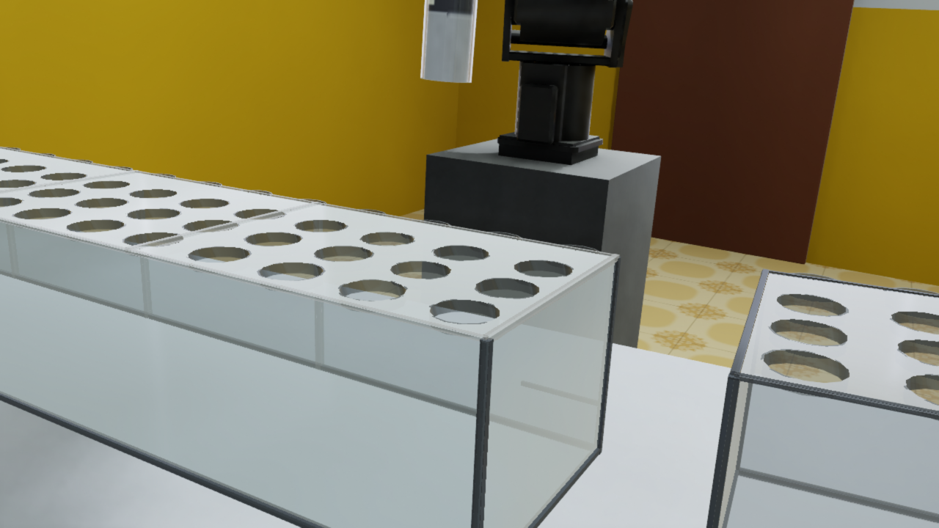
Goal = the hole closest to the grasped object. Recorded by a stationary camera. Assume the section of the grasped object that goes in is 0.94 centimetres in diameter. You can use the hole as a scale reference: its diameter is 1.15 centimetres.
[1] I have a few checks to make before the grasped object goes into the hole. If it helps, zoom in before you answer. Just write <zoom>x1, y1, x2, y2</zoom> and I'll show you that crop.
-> <zoom>160, 0, 600, 440</zoom>
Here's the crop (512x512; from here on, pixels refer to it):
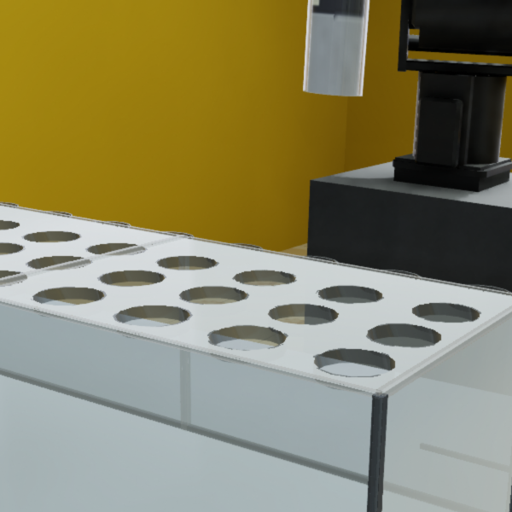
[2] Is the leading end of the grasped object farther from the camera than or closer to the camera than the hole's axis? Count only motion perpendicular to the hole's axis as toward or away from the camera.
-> farther
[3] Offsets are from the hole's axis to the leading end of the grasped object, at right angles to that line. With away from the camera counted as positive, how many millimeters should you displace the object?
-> -3.9 mm
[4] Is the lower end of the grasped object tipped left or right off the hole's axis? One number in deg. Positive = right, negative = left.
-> -1
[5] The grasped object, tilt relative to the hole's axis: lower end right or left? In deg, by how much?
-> 1 degree left
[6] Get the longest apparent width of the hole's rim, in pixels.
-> 71
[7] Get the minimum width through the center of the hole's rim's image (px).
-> 21
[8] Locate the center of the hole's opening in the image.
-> (303, 314)
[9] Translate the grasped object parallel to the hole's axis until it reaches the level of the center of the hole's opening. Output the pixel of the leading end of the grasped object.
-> (322, 308)
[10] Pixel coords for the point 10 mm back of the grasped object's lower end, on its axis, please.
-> (336, 27)
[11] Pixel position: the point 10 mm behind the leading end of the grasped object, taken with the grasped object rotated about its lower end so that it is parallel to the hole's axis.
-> (335, 27)
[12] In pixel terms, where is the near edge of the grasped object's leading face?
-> (332, 95)
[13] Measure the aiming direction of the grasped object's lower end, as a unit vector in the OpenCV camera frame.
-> [-0.08, 0.95, 0.30]
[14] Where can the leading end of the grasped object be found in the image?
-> (332, 93)
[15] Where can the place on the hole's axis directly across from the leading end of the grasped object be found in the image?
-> (312, 93)
